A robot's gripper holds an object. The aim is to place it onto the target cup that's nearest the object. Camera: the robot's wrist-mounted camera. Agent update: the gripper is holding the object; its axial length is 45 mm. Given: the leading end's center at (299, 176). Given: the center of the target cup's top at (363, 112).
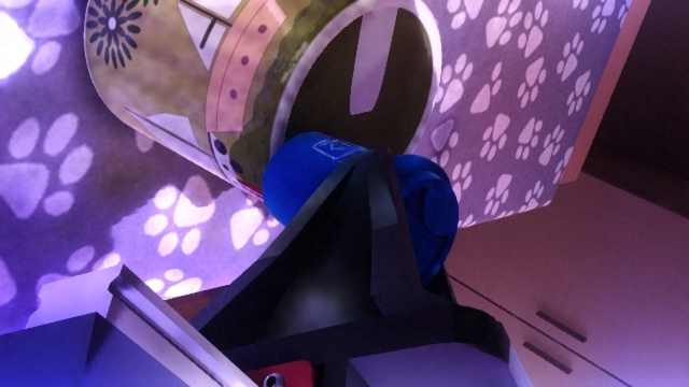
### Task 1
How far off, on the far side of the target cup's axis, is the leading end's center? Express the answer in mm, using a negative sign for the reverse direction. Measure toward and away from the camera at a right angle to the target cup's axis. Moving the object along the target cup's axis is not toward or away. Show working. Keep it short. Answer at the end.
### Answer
Leading end at (299, 176), target cup at (363, 112)
Gap along the axis ≈ 4.5 mm
Pushed straight on, it lands at (288, 170)
Its miss has a component of 38.0 px nearer to the camera
Scale that way ≈ 2.09 px/mm
Offset = 38.0 / 2.09 = 18.2 mm
So: -18.2
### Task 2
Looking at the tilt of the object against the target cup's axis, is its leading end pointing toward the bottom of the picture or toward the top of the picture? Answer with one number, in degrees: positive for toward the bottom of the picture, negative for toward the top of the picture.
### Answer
1
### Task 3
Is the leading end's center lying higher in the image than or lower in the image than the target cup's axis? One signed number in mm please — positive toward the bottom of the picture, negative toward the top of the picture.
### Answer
25.1
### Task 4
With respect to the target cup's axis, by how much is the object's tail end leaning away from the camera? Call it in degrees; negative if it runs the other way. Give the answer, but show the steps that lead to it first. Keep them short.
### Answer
If it were straight, the object would be seen about 52° from end-on
It's seen about 43° from end-on
Its tail end leans 52 - 43 = 9° nearer to the camera, so its leading end points further from the camera
So: -9
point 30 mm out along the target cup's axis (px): (441, 150)
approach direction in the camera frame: [-0.71, -0.42, 0.56]
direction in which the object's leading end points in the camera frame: [-0.64, -0.36, 0.68]
